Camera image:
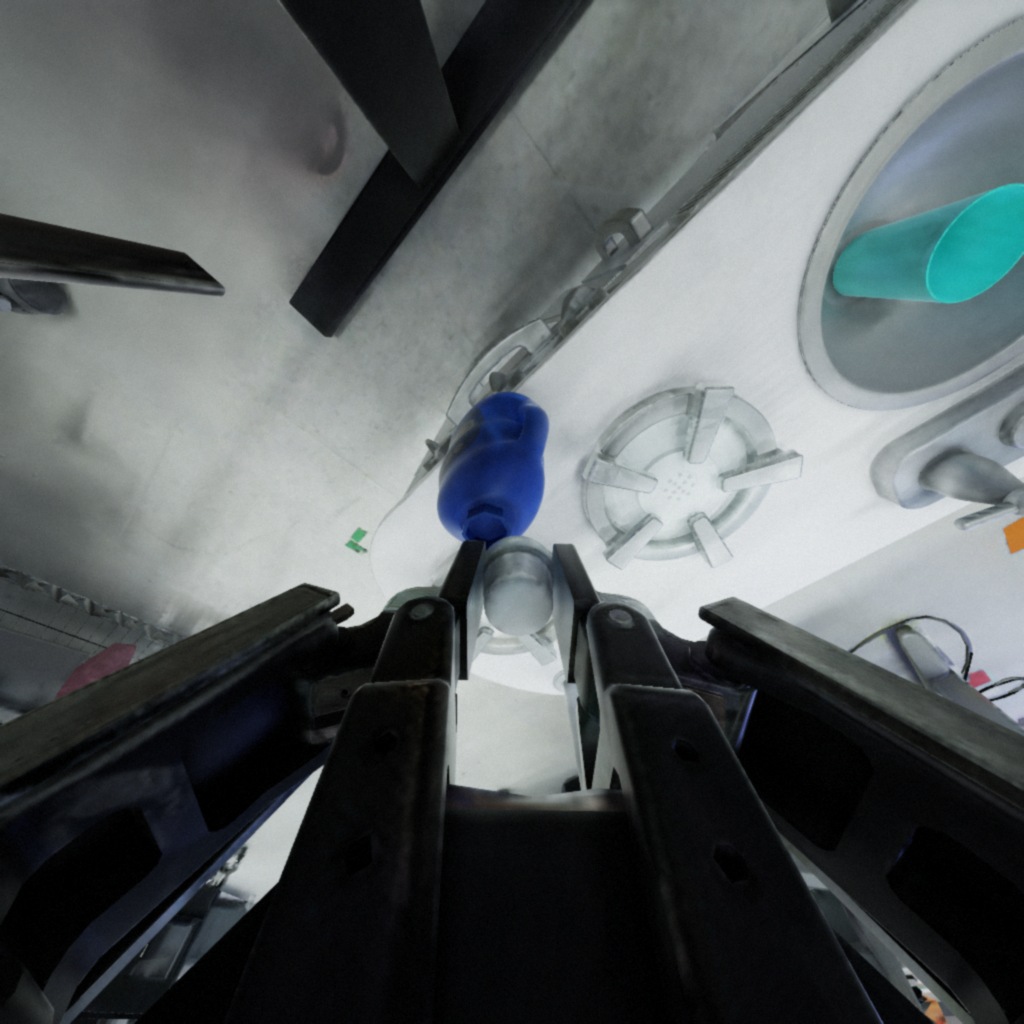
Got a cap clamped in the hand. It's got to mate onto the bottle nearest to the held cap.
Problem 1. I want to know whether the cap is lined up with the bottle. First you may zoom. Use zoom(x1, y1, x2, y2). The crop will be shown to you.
zoom(430, 480, 630, 680)
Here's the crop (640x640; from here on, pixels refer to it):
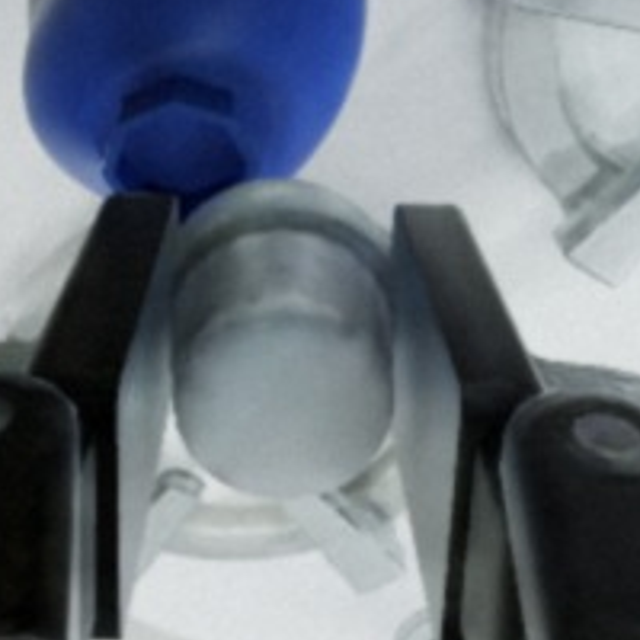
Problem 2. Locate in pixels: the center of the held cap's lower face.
[279, 284]
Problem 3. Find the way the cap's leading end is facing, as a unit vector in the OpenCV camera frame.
[0.00, -0.29, 0.96]
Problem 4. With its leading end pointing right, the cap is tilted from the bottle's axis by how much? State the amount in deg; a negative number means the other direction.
1
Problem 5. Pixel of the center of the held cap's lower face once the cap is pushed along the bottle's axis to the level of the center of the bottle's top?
[274, 165]
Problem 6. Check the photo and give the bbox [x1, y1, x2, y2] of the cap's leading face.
[162, 175, 396, 387]
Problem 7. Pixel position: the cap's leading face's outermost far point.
[274, 388]
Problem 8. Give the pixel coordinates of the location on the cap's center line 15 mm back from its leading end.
[282, 357]
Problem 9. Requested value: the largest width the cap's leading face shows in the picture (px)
234
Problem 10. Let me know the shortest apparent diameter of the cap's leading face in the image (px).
211
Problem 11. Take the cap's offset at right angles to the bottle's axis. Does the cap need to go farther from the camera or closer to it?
Farther from the camera, by 1 mm.
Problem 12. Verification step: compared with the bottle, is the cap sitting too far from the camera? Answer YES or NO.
NO
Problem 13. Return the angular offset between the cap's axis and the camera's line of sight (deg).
26
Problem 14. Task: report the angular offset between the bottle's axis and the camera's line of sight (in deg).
35
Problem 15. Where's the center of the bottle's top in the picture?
[180, 170]
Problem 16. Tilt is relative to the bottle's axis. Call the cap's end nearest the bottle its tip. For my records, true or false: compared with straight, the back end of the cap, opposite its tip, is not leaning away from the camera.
True
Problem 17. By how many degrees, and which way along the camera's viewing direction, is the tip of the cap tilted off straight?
14° away from the camera
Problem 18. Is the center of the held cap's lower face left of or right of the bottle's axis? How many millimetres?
12 mm right
